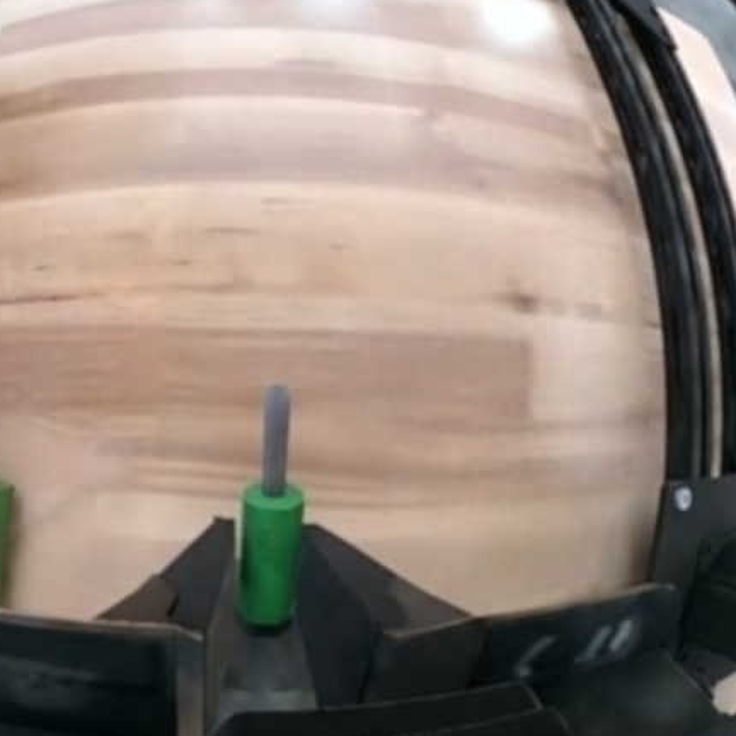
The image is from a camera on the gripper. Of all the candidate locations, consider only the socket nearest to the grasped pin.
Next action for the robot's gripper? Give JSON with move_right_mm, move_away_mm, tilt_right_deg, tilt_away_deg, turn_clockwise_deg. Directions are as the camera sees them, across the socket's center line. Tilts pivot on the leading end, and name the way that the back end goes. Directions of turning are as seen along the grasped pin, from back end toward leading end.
{"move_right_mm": 0.0, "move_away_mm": 2.8, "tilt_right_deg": -1, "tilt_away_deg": -7, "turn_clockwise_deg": 0}
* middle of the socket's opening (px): [265, 616]
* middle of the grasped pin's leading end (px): [266, 606]
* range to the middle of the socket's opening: 12.4 cm
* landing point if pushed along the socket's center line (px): [264, 624]
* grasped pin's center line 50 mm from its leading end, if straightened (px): [274, 414]
